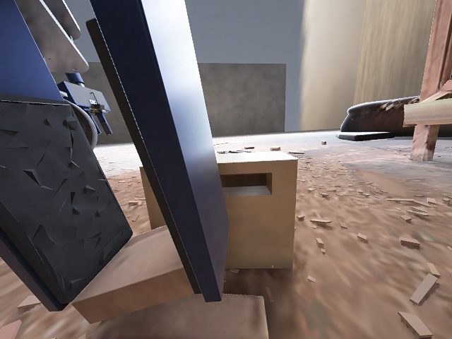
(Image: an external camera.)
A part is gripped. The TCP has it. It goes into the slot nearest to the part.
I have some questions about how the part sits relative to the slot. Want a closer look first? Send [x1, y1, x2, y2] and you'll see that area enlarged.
[70, 69, 340, 339]
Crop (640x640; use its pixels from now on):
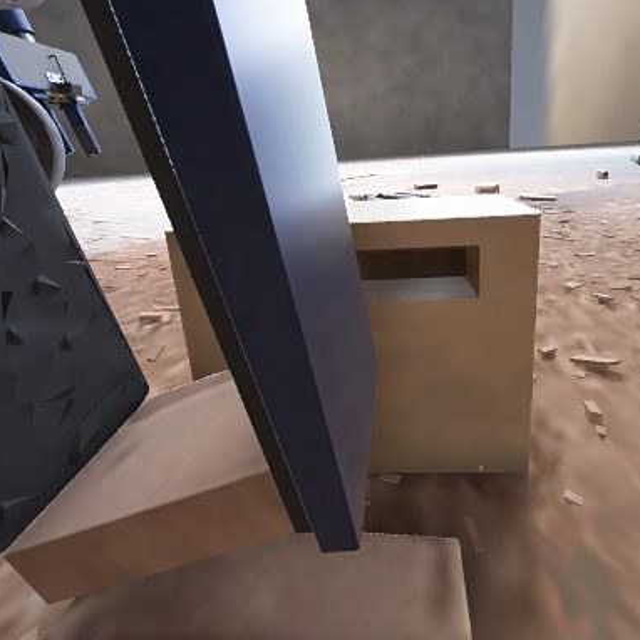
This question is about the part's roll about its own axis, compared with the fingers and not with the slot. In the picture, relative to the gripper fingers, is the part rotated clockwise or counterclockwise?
It's rotated counterclockwise.
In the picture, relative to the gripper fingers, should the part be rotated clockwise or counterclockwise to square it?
It should be rotated clockwise.
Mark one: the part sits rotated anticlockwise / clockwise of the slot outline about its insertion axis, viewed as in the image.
anticlockwise
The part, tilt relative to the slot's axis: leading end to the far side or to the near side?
near side
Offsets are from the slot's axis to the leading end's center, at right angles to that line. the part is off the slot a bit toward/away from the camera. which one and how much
away, 17.5 mm
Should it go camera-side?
Yes.
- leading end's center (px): (244, 385)
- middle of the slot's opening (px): (393, 275)
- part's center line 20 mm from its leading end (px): (180, 504)
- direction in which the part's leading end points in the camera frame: [0.03, -0.28, 0.96]
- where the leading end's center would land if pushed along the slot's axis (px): (287, 315)
